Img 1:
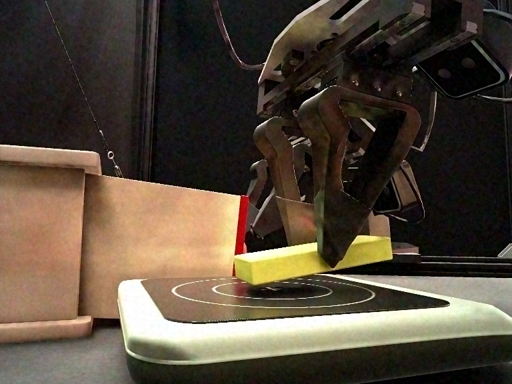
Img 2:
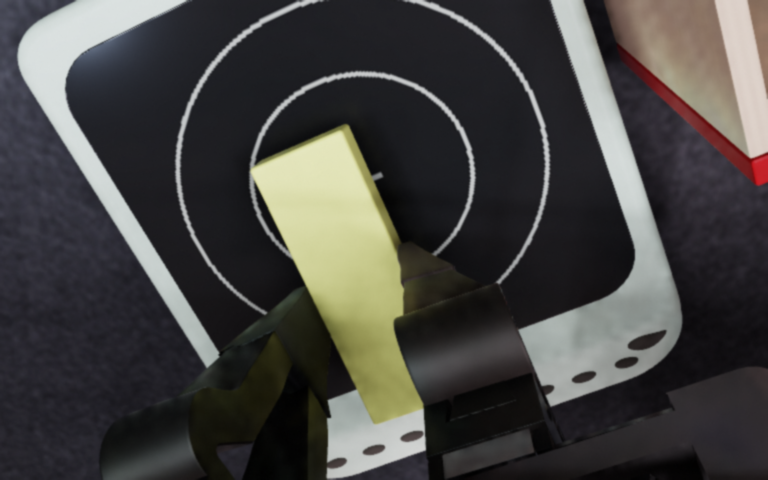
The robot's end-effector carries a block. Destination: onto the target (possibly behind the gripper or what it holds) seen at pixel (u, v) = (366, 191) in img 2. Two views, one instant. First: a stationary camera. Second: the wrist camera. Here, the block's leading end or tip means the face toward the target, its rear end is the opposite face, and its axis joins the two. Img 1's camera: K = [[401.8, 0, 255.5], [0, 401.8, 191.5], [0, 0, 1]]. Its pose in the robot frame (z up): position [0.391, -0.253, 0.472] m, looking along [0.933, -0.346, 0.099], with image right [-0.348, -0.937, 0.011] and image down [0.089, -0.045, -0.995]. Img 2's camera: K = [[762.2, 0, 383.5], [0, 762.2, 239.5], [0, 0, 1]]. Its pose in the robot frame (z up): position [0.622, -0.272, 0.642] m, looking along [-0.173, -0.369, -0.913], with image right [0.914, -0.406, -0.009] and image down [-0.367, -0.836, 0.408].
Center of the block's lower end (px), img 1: [315, 268]
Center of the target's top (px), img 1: [276, 288]
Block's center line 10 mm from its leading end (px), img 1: [313, 249]
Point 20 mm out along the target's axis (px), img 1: [277, 249]
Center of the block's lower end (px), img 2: [364, 272]
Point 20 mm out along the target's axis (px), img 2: [363, 218]
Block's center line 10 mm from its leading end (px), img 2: [359, 284]
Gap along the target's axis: 11 mm
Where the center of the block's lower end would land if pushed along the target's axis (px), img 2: [365, 255]
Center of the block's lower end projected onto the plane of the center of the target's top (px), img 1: [315, 289]
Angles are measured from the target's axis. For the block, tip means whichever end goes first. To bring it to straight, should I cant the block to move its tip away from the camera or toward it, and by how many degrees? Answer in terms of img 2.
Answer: Tip toward the camera, 6°
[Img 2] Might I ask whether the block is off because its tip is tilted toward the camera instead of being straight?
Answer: No
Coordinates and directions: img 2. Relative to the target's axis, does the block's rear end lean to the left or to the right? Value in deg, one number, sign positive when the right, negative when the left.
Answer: -5
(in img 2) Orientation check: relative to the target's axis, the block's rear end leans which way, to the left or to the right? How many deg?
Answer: Left, 5 degrees
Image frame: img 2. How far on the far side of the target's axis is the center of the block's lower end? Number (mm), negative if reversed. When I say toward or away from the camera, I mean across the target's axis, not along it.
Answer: 20
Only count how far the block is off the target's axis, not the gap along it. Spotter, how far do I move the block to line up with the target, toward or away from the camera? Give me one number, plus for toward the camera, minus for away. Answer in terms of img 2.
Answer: +20 mm
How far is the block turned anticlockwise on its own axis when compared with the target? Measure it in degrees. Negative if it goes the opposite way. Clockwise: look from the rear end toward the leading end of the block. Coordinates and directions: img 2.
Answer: 0
